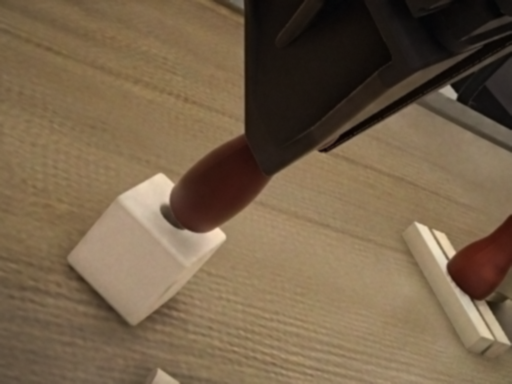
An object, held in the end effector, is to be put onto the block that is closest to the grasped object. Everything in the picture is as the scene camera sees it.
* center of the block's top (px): (175, 216)
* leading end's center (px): (195, 206)
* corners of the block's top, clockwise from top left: (117, 194), (162, 170), (229, 236), (190, 267)
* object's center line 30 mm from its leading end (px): (245, 166)
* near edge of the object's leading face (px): (177, 224)
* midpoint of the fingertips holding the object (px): (282, 143)
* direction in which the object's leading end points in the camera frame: [-0.50, 0.37, 0.79]
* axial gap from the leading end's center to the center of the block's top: 7.3 mm
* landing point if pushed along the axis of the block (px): (180, 222)
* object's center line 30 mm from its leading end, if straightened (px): (258, 134)

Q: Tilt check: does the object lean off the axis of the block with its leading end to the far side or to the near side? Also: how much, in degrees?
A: far side, 28°

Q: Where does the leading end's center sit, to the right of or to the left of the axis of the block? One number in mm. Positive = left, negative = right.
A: -2.3

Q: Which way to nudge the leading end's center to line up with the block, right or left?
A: left

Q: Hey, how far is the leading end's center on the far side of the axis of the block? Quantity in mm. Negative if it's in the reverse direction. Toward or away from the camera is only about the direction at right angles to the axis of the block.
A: -1.2

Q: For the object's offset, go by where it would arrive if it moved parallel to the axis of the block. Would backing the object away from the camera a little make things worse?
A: No
